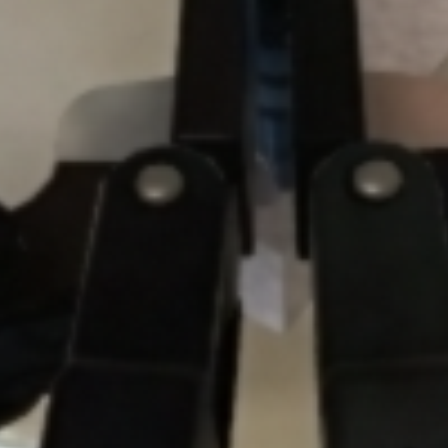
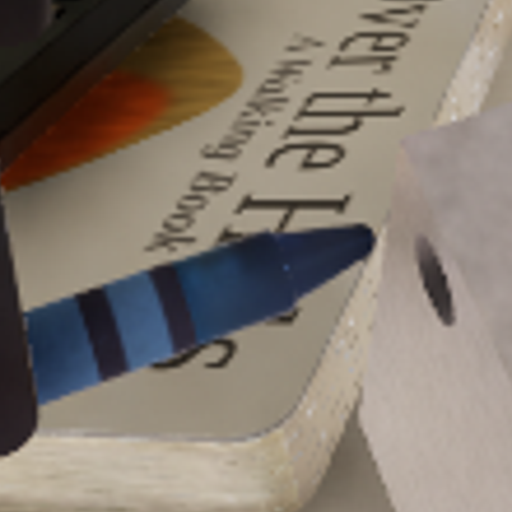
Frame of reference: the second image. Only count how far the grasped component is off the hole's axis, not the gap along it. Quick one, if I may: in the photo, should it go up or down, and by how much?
Down, 5.6 mm
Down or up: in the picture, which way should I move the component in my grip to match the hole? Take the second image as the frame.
down
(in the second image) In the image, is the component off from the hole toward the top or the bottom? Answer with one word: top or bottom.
top
